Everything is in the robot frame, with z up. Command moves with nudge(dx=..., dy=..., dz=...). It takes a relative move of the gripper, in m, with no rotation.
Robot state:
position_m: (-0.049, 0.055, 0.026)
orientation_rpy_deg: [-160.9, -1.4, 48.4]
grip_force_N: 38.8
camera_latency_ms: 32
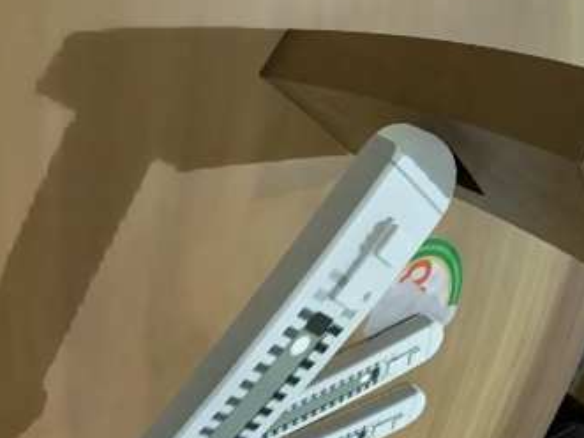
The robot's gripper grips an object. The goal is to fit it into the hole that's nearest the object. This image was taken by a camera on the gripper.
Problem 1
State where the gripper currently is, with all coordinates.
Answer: (-0.049, 0.055, 0.026)
